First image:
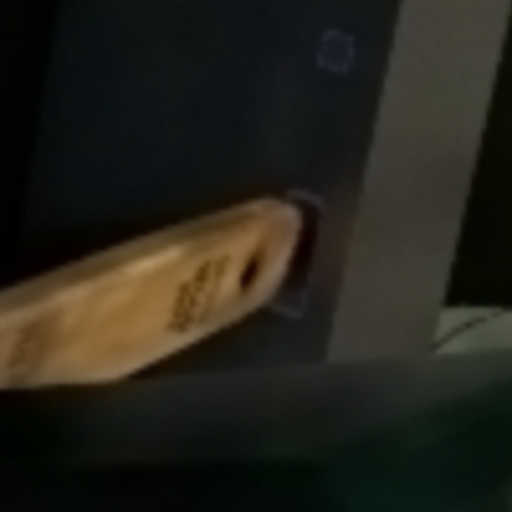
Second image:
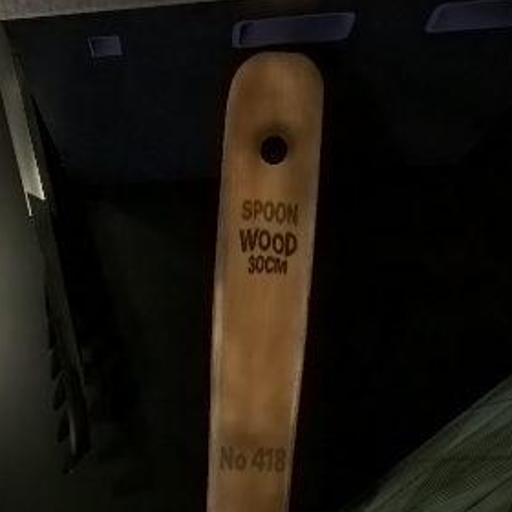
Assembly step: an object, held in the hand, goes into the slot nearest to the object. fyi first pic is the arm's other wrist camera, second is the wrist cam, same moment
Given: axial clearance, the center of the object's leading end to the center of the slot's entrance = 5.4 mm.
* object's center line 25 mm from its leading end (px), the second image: (269, 176)
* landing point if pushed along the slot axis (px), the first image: (296, 240)
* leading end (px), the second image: (277, 61)
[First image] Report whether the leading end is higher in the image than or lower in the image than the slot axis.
higher
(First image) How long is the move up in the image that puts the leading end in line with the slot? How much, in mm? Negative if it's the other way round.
-3
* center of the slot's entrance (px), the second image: (291, 30)
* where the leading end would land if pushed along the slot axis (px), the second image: (278, 32)
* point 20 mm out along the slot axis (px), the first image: (232, 268)
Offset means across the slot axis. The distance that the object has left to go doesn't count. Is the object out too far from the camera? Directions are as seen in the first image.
No
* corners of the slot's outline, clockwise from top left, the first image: (288, 193), (323, 207), (300, 314), (267, 299)
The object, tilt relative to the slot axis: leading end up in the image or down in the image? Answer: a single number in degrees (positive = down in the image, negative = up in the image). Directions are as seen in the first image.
-5
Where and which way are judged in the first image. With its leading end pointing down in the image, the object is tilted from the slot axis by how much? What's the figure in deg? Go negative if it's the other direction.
-5
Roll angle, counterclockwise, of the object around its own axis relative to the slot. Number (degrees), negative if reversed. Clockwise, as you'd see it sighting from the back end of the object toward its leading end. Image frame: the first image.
-6
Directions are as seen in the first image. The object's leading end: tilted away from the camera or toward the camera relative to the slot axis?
away
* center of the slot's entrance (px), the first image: (294, 253)
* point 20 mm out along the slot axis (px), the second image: (284, 136)
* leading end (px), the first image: (280, 244)
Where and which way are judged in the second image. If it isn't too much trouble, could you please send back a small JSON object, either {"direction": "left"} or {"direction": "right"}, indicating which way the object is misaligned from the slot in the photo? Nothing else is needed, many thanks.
{"direction": "left"}
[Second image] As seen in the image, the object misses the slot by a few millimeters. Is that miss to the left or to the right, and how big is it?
To the left, 3 mm
